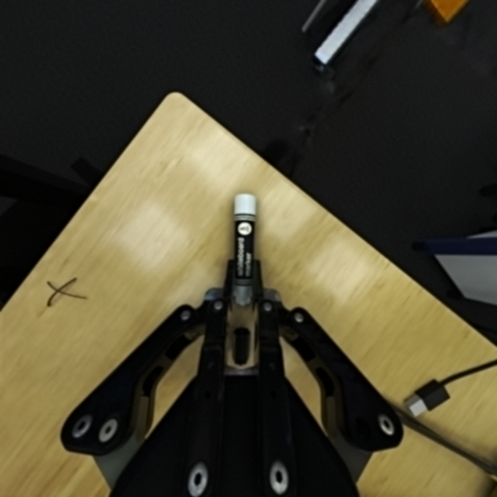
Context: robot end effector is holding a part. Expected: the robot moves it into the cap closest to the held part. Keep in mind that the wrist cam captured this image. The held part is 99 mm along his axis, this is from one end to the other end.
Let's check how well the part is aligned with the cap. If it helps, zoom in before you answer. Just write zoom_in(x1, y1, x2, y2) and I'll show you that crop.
zoom_in(180, 250, 300, 370)
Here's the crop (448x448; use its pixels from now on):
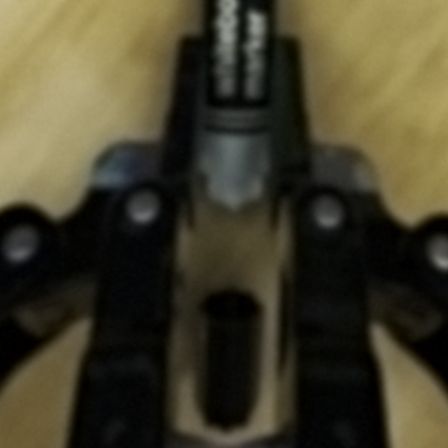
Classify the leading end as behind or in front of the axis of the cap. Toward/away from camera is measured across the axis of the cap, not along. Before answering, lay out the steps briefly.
Leading end at [233, 209], cap at [230, 305]
Gap along the axis ≈ 23.2 mm
Pushed straight in, it lands at [230, 302]
Its miss has a component of 3.7 px away from the viewer
Scale that way ≈ 2.42 px/mm
Offset = 3.7 / 2.42 = 1.5 mm
Answer: Behind
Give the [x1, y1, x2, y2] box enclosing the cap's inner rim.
[202, 290, 257, 322]
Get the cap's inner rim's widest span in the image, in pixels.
55 px
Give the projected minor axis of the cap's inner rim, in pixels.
33 px
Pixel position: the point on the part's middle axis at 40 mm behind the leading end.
[238, 47]
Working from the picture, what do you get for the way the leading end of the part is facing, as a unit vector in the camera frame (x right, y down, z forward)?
[-0.03, 1.00, 0.03]
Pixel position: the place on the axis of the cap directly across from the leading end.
[234, 212]
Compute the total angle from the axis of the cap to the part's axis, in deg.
1°
